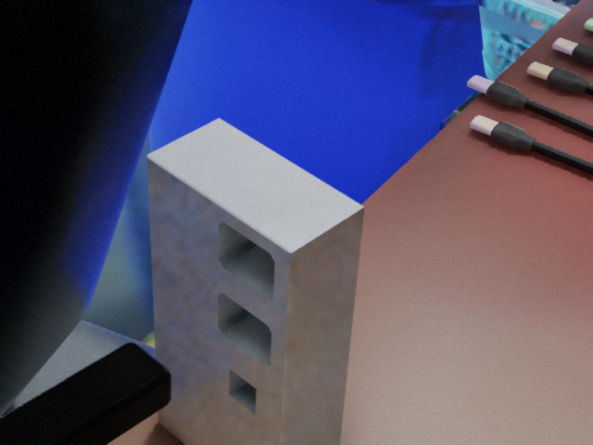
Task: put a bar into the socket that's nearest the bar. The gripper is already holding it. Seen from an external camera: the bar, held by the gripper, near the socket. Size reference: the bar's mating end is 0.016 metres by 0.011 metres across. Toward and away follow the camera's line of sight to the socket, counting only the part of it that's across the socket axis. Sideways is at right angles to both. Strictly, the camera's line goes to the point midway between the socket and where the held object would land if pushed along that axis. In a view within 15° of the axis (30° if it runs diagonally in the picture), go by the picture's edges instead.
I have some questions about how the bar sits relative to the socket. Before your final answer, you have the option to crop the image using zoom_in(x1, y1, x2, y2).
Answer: zoom_in(0, 105, 340, 445)
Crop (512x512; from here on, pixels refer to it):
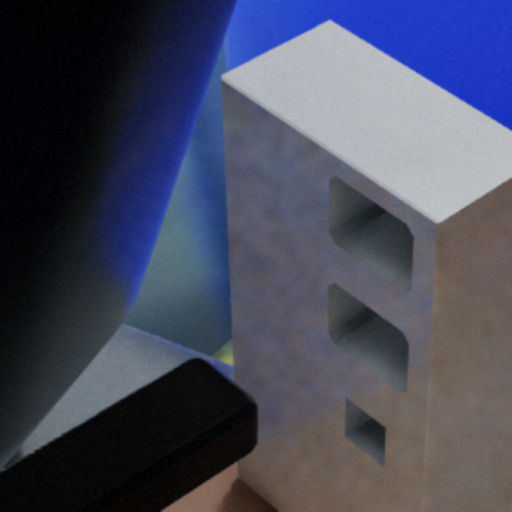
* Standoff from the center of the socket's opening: 27.0 mm
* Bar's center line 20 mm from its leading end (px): x=130, y=460

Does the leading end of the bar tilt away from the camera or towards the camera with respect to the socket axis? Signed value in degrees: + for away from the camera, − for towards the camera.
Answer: 1
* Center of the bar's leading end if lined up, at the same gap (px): x=245, y=419
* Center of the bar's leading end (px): x=231, y=398
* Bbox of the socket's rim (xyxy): [328, 278, 409, 398]
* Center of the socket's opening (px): x=367, y=338
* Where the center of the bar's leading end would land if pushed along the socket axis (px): x=354, y=318

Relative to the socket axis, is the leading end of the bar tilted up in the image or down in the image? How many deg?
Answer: 1 degree down

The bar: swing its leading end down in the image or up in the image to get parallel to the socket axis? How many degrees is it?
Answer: 1 degree up
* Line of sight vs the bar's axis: 64 degrees
